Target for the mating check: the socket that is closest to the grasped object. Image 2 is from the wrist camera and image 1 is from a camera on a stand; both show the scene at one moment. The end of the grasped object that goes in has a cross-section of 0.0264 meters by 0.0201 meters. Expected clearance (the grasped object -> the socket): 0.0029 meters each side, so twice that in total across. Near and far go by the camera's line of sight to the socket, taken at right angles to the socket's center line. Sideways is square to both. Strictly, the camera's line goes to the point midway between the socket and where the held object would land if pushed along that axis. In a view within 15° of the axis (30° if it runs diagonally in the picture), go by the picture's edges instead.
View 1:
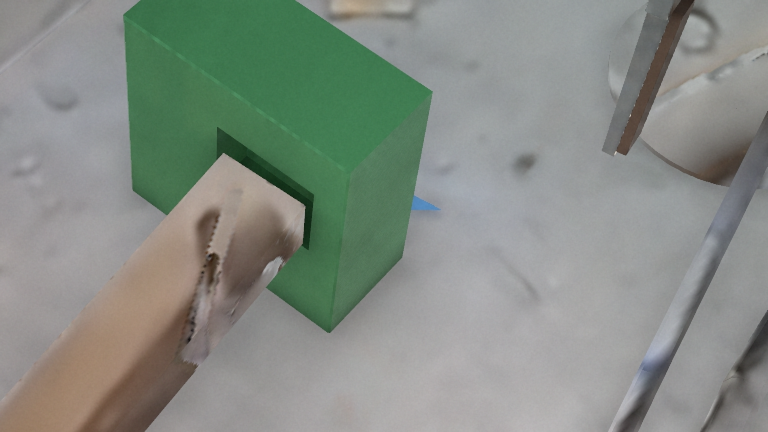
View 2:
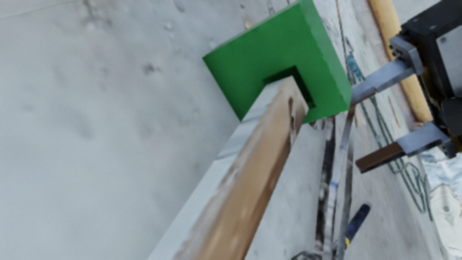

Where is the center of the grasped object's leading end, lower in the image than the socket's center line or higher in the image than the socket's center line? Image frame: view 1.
lower

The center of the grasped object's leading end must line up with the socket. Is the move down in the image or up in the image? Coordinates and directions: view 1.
up

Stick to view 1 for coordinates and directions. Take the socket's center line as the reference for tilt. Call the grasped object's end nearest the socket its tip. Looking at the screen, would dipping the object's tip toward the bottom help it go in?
Yes

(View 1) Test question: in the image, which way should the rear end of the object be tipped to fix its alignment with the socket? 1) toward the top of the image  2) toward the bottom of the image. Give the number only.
1

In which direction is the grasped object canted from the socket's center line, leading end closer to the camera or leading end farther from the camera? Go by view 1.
closer

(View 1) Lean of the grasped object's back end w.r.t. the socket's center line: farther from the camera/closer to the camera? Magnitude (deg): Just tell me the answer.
4 degrees farther

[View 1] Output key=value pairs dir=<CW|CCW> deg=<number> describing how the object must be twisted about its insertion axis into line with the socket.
dir=CCW deg=2

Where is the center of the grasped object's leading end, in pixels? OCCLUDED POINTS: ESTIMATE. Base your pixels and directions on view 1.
(264, 197)

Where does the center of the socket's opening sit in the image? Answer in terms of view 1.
(263, 189)

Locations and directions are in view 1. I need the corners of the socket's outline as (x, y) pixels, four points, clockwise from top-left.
(217, 126), (314, 194), (308, 250), (215, 184)

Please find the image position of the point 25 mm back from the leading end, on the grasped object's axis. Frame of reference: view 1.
(203, 263)

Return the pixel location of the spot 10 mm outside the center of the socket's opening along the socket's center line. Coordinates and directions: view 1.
(238, 213)

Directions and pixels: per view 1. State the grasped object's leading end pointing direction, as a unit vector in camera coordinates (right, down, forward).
[0.59, -0.68, 0.43]

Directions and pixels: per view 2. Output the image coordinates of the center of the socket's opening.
(288, 93)

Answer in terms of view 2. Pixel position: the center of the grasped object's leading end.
(287, 96)

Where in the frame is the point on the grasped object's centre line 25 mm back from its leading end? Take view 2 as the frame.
(275, 115)

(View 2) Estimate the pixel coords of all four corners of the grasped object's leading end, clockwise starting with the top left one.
(266, 84), (292, 75), (308, 108), (283, 115)

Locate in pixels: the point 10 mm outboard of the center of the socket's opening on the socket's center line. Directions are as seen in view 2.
(285, 99)

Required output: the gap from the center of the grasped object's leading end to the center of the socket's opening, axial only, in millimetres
1.1

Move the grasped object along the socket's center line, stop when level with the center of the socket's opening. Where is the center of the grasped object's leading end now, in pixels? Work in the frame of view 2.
(288, 95)

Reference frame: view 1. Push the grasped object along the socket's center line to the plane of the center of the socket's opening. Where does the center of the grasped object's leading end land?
(267, 194)
